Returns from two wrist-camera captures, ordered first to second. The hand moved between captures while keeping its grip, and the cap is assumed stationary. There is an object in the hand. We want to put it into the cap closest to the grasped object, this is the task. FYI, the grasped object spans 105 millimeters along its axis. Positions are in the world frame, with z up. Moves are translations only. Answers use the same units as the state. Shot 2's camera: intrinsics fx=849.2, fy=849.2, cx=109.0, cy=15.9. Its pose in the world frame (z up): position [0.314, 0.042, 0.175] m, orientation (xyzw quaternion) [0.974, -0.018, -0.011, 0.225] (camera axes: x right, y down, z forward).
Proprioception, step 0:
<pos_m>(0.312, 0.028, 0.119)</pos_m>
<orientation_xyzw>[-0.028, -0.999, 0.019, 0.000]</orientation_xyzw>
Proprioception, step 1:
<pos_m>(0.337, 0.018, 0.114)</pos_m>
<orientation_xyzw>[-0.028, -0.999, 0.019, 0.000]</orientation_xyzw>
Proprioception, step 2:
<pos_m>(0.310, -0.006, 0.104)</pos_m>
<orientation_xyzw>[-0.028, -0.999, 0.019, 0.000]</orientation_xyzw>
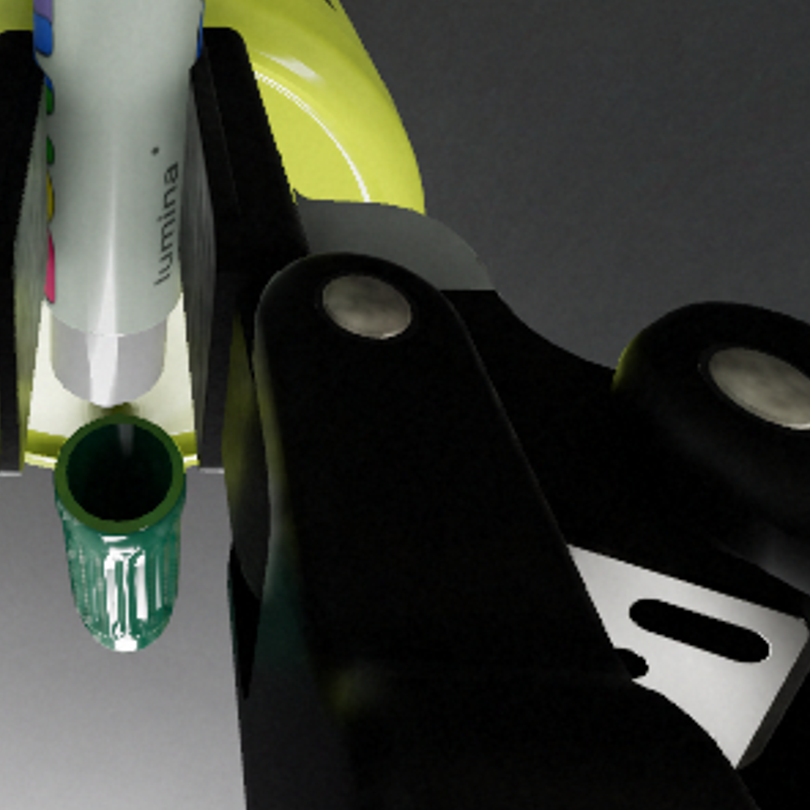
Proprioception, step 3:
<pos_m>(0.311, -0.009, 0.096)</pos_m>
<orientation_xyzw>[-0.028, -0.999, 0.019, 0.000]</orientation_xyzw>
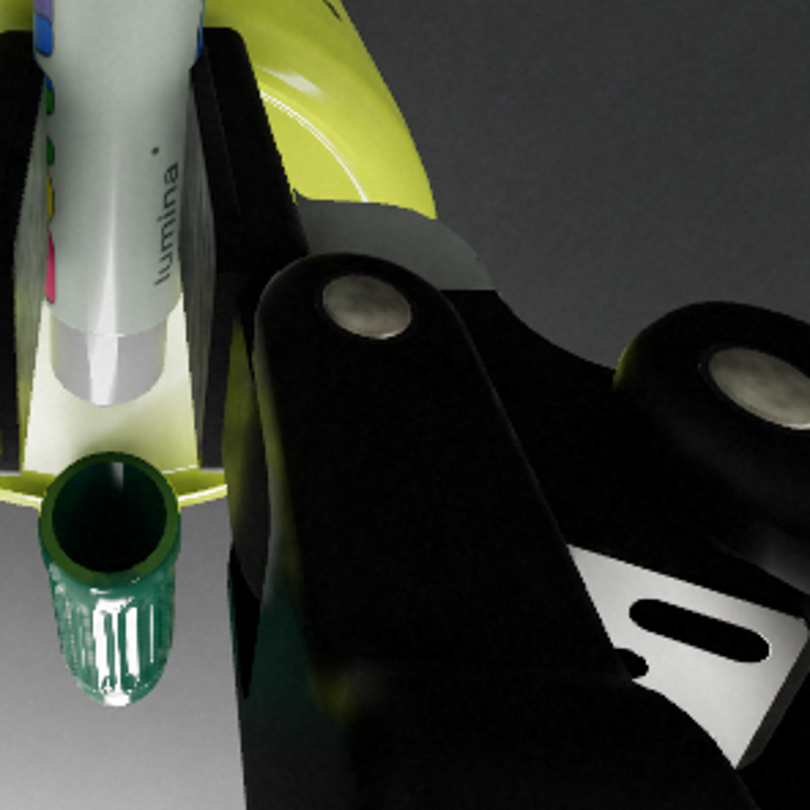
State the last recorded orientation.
[-0.028, -0.999, 0.019, 0.000]
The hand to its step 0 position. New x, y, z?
(0.312, 0.028, 0.119)
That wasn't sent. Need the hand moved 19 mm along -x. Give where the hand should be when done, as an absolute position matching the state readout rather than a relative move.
(0.292, -0.009, 0.096)
